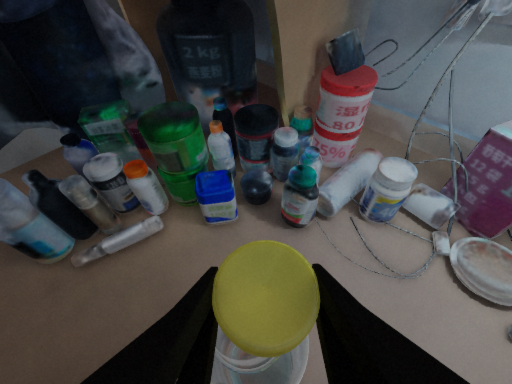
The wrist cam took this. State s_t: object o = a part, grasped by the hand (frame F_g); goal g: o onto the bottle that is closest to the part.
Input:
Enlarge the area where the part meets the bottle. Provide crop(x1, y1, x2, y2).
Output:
crop(120, 134, 370, 384)
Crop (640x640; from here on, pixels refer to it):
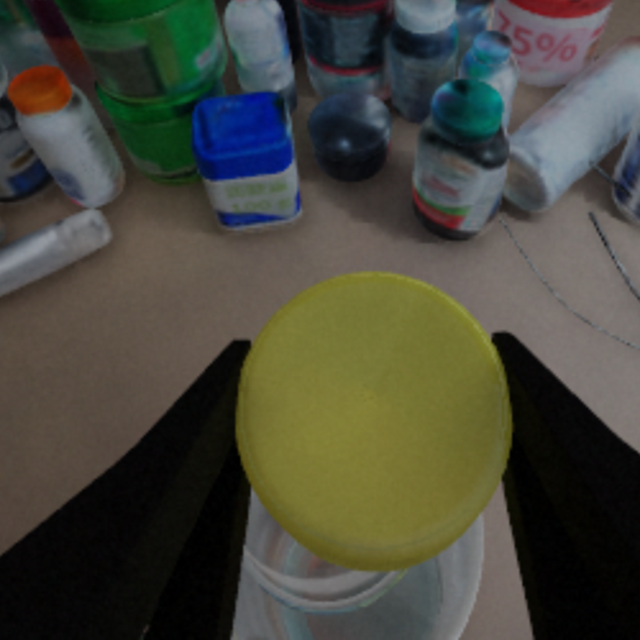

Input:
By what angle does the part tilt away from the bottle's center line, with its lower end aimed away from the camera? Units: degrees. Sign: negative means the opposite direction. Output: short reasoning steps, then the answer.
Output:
If it were straight, the part would be seen about 16° from end-on
It's seen about 14° from end-on
Its upper end leans 16 - 14 = 2° closer to the camera, so its lower end points farther from the camera
Answer: 2

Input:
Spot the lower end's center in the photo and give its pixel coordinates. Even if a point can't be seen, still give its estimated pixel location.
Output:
(373, 425)

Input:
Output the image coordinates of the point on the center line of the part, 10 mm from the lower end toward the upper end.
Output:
(372, 408)

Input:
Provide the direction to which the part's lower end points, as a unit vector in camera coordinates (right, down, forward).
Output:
[0.04, 0.61, 0.79]

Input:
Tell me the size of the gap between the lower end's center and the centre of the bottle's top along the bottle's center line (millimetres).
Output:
7.8

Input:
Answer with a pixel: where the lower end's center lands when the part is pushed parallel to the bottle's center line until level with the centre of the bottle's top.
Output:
(374, 438)

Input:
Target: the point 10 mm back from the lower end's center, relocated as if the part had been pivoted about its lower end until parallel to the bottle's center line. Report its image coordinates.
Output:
(371, 405)
